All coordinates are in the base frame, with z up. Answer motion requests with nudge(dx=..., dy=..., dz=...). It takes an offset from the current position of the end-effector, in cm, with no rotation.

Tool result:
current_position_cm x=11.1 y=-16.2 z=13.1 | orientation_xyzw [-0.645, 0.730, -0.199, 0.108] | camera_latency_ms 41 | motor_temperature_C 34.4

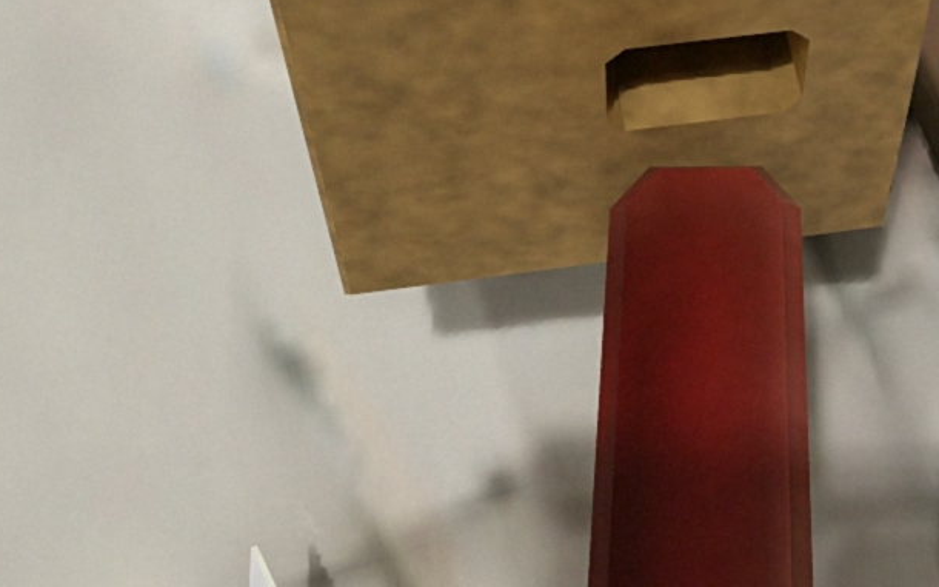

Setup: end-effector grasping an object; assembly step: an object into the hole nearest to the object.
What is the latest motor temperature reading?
34.4 C
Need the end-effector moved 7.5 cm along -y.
nudge(dx=0.0, dy=-7.5, dz=0.0)
